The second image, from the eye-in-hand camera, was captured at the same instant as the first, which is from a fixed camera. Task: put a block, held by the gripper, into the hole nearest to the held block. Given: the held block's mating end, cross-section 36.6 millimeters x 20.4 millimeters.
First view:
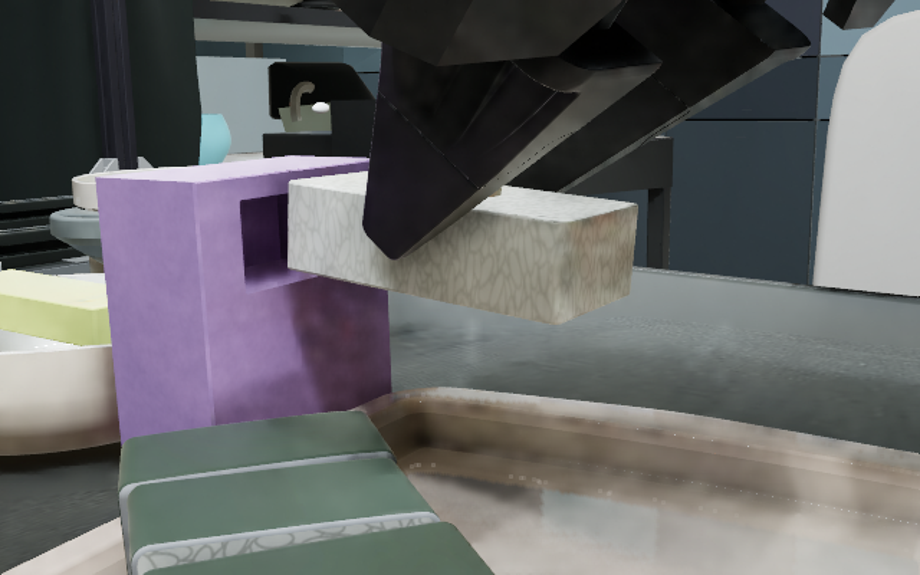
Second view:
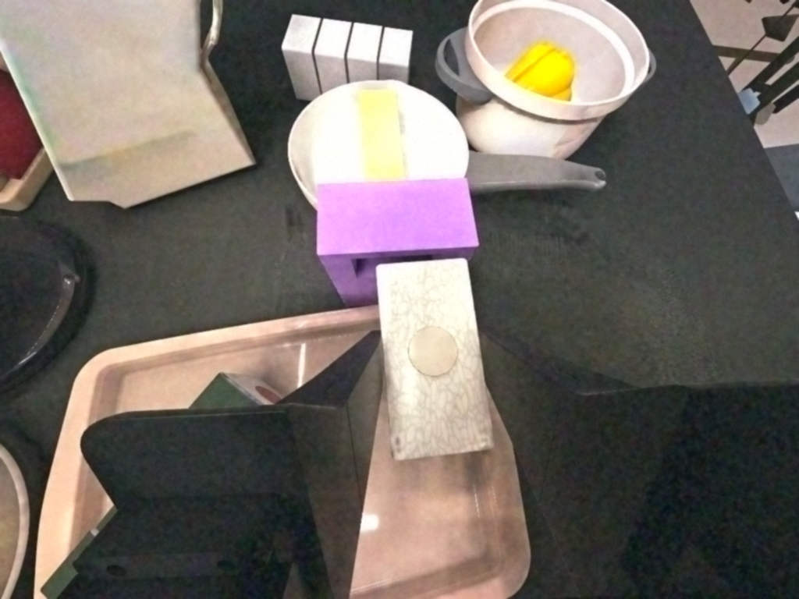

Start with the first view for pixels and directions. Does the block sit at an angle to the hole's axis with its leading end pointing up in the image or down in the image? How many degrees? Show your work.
Leading end at x=336, y=216
50 mm back along its center line: x=515, y=246
If it were straight, that would be at x=513, y=229
The difference has a component of 17.7 px down in the image
At about 4.67 px/mm, that's 17.7 / 4.67 = 3.8 mm
Its tail end leans asin(3.8 / 50) = 4° that way, so its leading end points up in the image
So: Up, 4 degrees

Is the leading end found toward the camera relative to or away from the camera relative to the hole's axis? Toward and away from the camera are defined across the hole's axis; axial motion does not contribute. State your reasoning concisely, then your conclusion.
The first view: leading end at x=336, y=216, hole at x=300, y=236
The second view: leading end at x=418, y=268, hole at x=396, y=267
Let g be the gap along the axis, d the offset away from the first view's camera, and s the offset downward in the first view
s ≈ -5.4 mm
In the first view it looks 8.0 mm out along the axis: 0.73 g + 0.68 d + 0.01 s = 8.0
In the second view it looks 9.5 mm across the axis (right is positive): 0.97 d - 0.24 s = 9.5
Solving: g = 3.2 mm, d = 8.5 mm
So: Away

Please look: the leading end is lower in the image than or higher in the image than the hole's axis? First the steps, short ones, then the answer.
Leading end at x=336, y=216, hole at x=300, y=236
Gap along the axis ≈ 3.1 mm
Pushed straight in, it lands at x=326, y=215
Its miss has a component of 22.4 px up in the image
Scale that way ≈ 4.18 px/mm
Offset = 22.4 / 4.18 = 5.4 mm
So: Higher

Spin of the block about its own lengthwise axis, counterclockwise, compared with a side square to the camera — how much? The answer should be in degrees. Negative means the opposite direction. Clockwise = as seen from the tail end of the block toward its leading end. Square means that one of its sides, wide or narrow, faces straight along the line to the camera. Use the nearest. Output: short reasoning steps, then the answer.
Across its leading end, its midline runs from x=335, y=257 to x=337, y=174
Square to the camera, that would run from x=329, y=258 to x=342, y=174
So it's rolled about 12° counterclockwise
So: 12

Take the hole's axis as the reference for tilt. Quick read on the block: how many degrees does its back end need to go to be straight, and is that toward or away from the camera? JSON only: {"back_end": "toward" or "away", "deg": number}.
{"back_end": "toward", "deg": 2}

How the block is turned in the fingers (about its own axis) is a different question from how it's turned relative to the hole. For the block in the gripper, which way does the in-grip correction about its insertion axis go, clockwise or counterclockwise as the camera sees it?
counterclockwise

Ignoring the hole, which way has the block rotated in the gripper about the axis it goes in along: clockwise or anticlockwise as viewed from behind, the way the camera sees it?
clockwise

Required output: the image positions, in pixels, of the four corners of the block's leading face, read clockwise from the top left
x=284, y=180, x=383, y=169, x=380, y=247, x=283, y=269

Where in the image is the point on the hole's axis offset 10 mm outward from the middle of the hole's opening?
x=332, y=239

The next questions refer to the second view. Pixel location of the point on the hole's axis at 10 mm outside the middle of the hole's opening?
x=398, y=288

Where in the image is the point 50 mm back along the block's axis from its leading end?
x=432, y=390

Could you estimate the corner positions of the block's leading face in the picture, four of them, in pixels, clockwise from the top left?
x=375, y=263, x=466, y=257, x=454, y=273, x=376, y=278

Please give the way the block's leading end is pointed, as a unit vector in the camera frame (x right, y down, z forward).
[-0.09, -0.97, 0.21]

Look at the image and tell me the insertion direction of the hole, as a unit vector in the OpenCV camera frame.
[-0.08, -0.95, 0.29]

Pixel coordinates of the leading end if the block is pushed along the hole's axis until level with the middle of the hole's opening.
x=418, y=262
